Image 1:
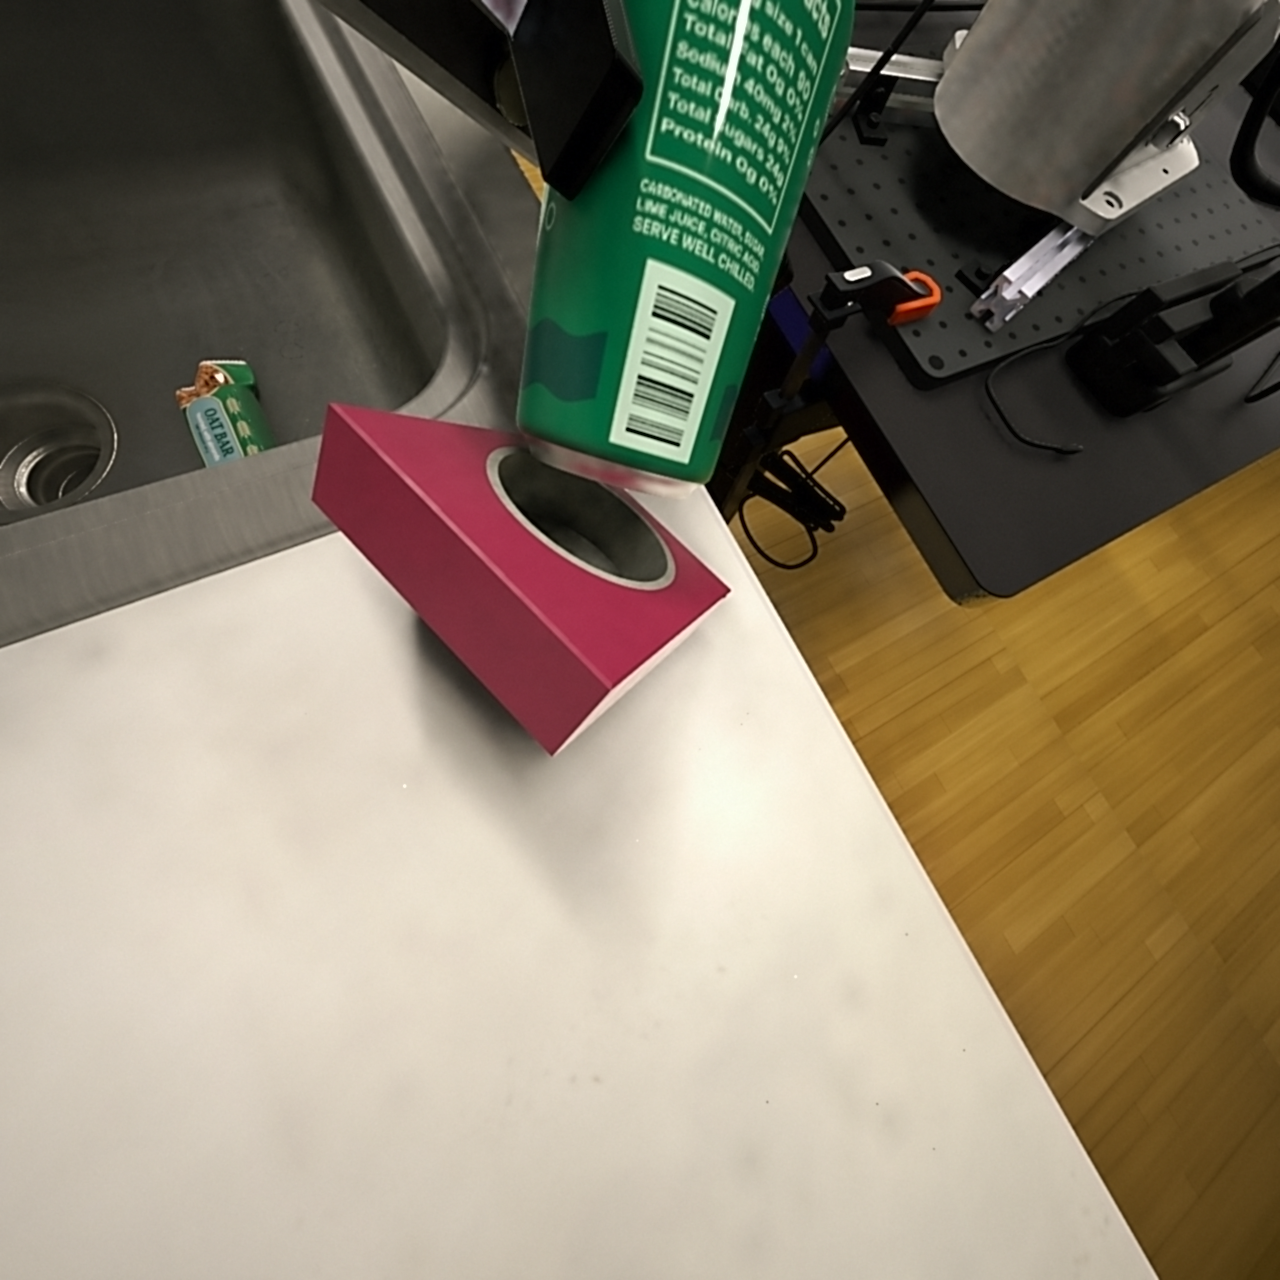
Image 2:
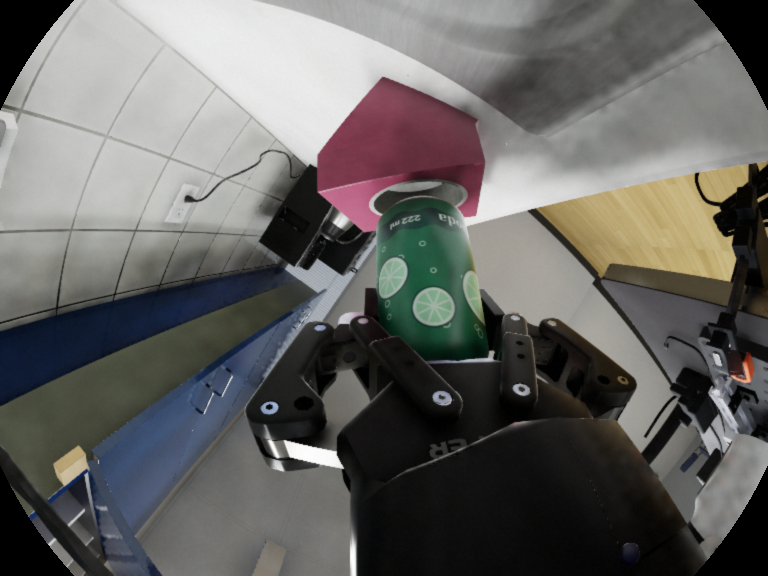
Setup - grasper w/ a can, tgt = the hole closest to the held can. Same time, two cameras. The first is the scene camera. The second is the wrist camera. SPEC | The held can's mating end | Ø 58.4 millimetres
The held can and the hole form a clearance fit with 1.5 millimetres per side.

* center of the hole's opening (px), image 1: (591, 514)
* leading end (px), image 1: (611, 476)
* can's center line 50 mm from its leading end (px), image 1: (656, 272)
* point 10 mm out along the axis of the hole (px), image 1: (607, 489)
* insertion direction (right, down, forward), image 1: [-0.56, 0.65, 0.52]
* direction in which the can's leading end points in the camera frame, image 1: [-0.26, 0.87, 0.42]
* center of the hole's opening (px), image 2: (418, 202)
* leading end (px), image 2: (420, 221)
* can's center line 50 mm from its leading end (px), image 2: (427, 286)
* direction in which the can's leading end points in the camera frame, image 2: [-0.01, -0.88, 0.48]
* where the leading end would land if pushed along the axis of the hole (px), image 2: (417, 201)
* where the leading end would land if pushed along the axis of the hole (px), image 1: (588, 513)

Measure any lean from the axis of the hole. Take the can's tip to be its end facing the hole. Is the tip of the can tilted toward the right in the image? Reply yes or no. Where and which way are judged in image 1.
yes

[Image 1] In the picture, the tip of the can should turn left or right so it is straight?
left

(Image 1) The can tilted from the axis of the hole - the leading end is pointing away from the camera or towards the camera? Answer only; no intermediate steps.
towards

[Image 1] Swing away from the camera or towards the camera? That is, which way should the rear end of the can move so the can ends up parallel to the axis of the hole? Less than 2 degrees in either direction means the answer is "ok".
towards

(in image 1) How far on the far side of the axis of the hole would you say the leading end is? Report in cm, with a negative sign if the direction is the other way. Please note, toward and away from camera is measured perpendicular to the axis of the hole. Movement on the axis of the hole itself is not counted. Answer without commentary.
0.0

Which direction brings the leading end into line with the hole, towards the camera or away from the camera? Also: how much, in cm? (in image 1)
0.0 cm
